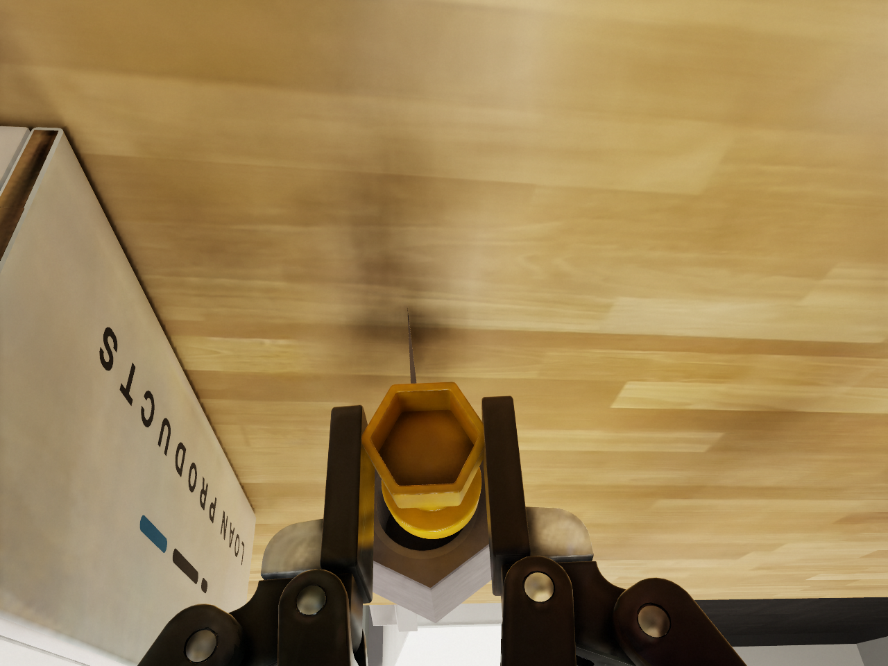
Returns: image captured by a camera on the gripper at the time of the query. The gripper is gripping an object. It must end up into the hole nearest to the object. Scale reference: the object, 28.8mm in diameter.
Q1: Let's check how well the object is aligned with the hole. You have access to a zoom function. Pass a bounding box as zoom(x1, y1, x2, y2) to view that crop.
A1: zoom(240, 290, 570, 620)
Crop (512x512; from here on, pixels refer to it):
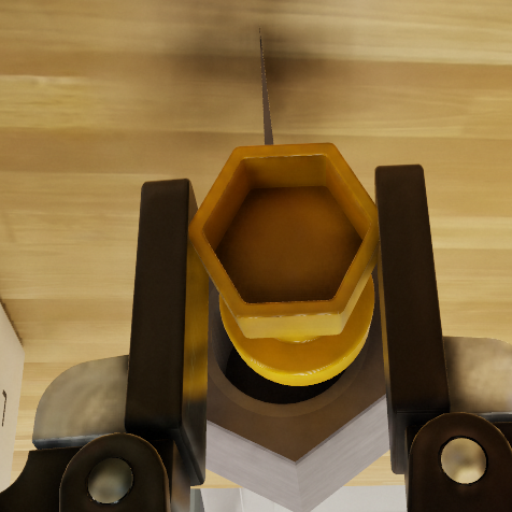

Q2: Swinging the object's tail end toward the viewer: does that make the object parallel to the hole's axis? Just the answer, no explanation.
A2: No

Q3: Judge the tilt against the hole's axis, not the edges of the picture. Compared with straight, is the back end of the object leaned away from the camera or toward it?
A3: Toward the camera

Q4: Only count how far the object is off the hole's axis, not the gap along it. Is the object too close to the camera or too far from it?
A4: Too far

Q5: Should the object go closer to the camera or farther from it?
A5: Closer

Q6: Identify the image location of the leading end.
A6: [299, 311]

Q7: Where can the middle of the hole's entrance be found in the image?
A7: [284, 329]

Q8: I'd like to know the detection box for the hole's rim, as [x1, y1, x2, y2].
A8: [211, 260, 357, 403]

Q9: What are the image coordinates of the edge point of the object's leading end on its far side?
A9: [291, 241]

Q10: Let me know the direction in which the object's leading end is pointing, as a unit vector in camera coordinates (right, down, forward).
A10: [0.01, 0.41, 0.91]

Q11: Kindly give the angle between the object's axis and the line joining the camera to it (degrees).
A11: 10°

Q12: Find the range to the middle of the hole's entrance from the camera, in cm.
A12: 20.6 cm

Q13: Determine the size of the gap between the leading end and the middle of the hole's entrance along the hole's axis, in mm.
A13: 4.9 mm

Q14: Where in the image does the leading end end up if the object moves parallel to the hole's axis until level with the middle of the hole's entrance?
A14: [299, 319]
